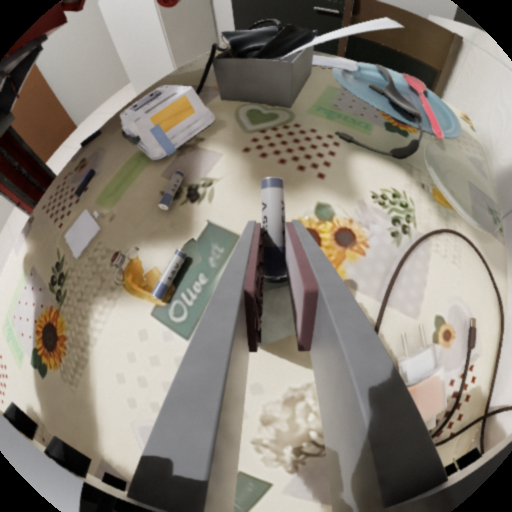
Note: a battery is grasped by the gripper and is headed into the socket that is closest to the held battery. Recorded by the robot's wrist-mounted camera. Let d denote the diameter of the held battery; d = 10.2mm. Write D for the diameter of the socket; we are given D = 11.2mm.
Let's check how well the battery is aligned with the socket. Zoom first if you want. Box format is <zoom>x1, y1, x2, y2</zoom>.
<zoom>200, 170, 330, 300</zoom>
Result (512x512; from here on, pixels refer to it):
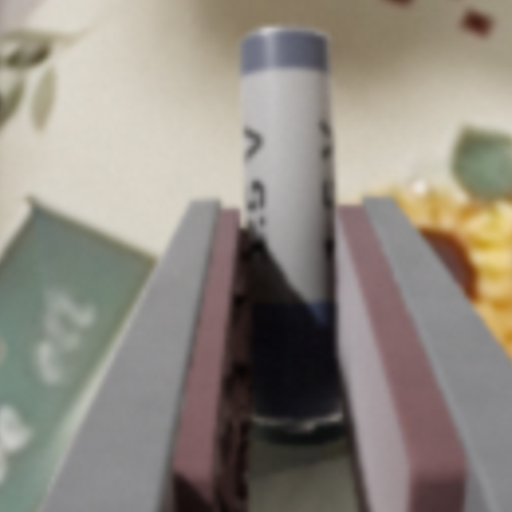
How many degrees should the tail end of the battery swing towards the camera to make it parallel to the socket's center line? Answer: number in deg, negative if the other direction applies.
8
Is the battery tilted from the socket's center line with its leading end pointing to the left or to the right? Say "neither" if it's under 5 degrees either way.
neither
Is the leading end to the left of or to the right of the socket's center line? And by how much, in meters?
Left, 0.0002 m
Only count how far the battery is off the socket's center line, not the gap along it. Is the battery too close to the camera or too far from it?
Too close
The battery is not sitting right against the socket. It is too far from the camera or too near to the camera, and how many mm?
Too near to the camera, by 3.4 mm.
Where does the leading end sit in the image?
[297, 429]
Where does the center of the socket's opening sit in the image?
[299, 431]
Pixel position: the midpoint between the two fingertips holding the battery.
[293, 287]
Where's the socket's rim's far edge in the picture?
[299, 417]
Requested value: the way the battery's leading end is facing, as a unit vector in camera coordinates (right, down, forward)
[0.03, 1.00, 0.05]
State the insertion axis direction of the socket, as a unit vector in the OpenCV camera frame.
[0.03, 0.98, 0.19]
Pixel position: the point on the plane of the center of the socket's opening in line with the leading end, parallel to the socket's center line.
[297, 440]
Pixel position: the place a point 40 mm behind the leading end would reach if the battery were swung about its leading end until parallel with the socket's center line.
[288, 62]
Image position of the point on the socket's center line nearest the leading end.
[299, 420]
